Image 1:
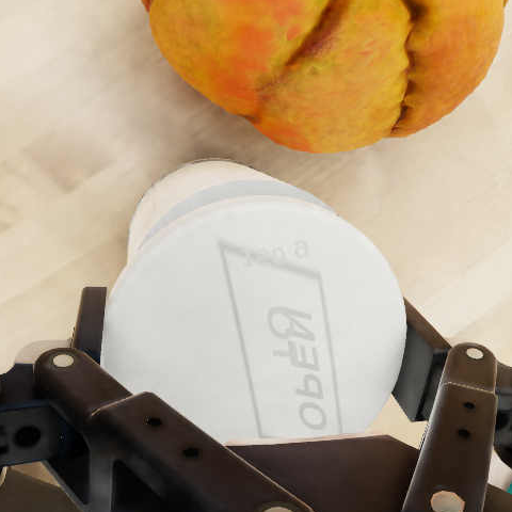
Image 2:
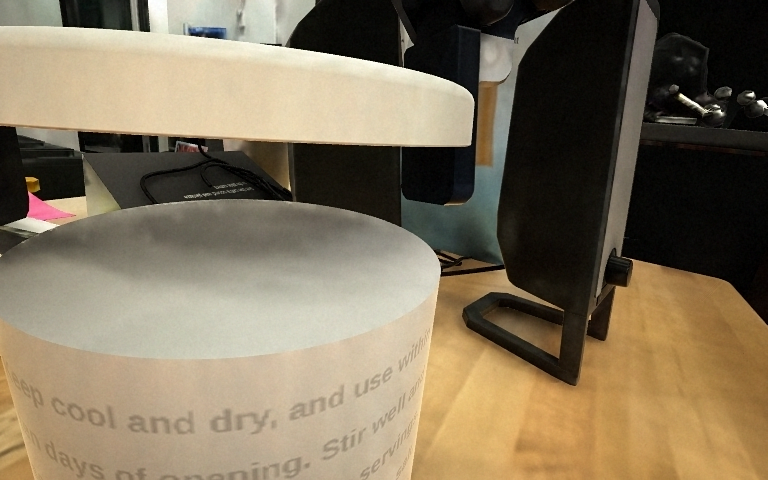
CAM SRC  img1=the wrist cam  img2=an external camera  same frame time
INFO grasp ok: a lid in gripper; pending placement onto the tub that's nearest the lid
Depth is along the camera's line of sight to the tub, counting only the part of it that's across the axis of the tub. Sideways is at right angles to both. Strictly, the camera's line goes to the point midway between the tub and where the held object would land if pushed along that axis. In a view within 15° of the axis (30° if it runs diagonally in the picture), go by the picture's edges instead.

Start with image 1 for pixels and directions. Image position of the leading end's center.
x=254, y=346
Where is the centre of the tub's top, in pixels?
x=250, y=306
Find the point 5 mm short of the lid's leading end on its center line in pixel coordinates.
x=257, y=355
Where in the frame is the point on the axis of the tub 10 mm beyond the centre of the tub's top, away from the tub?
x=256, y=317
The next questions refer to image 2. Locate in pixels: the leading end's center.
x=260, y=132
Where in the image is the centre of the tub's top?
x=253, y=242
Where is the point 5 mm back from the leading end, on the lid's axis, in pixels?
x=259, y=105
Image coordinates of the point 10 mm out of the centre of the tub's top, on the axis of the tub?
x=253, y=191
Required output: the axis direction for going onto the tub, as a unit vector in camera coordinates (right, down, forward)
[-0.10, 0.94, 0.31]
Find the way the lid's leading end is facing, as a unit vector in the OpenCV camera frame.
[-0.06, 0.96, 0.28]
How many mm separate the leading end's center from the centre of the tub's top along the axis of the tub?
20 mm
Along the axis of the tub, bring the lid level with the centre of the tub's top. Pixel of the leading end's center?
x=260, y=234
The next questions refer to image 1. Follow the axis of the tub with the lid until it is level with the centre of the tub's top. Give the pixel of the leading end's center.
x=241, y=321
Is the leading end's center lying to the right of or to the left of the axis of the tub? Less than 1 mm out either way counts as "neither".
left
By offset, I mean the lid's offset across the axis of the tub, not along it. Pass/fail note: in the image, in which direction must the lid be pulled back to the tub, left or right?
Right
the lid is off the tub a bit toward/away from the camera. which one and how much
away, 3 mm
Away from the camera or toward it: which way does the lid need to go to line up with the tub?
toward
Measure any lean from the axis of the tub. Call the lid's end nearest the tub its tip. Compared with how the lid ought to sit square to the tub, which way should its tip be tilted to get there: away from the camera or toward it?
Away from the camera
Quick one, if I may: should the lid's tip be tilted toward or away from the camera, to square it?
Away
